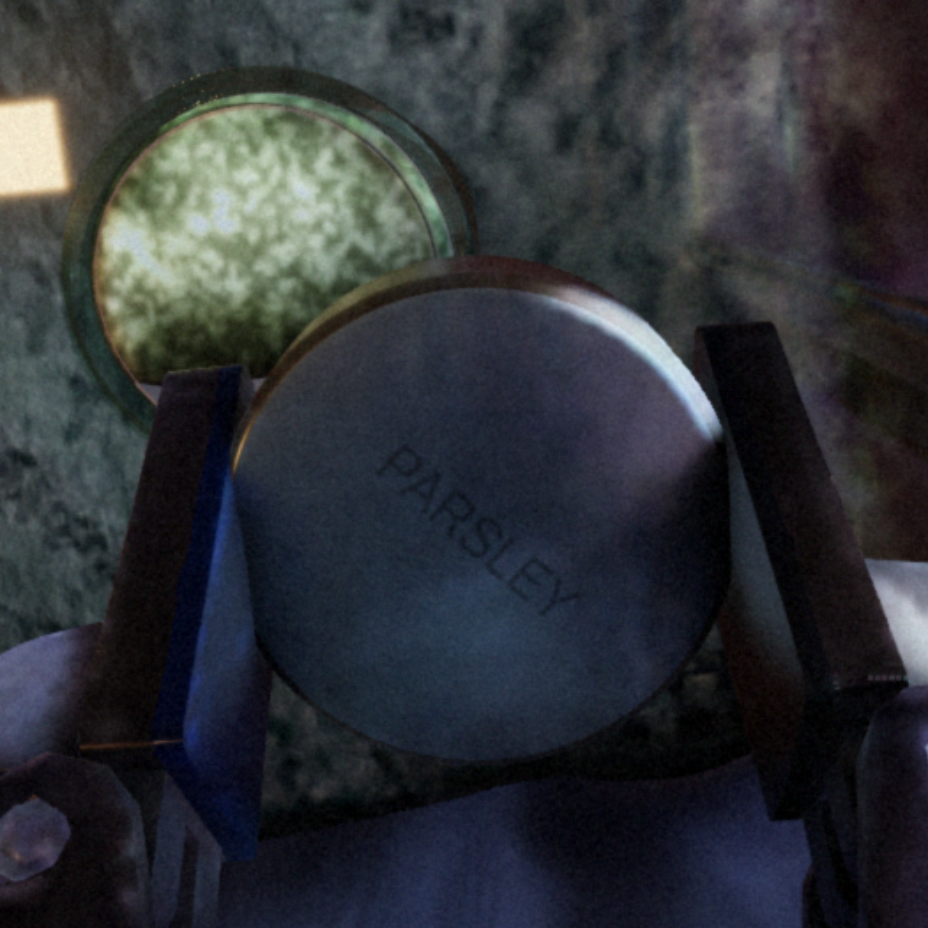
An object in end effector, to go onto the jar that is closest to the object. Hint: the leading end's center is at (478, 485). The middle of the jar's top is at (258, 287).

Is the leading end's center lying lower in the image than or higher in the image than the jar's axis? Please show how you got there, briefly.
Leading end at (478, 485), jar at (258, 287)
Gap along the axis ≈ 6.2 mm
Pushed straight on, it lands at (478, 467)
Its miss has a component of 180.7 px toward the bottom of the picture
Scale that way ≈ 9.79 px/mm
Offset = 180.7 / 9.79 = 18.5 mm
So: lower
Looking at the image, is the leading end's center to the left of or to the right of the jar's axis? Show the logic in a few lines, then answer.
Leading end at (478, 485), jar at (258, 287)
Gap along the axis ≈ 6.2 mm
Pushed straight on, it lands at (478, 467)
Its miss has a component of 216.6 px right
Scale that way ≈ 9.98 px/mm
Offset = 216.6 / 9.98 = 21.7 mm
So: right
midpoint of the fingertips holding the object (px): (472, 400)
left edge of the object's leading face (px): (246, 486)
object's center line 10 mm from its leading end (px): (479, 521)
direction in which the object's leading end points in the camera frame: [-0.01, -0.21, 0.98]
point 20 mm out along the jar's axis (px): (208, 315)
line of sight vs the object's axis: 18 degrees
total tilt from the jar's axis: 1 degree
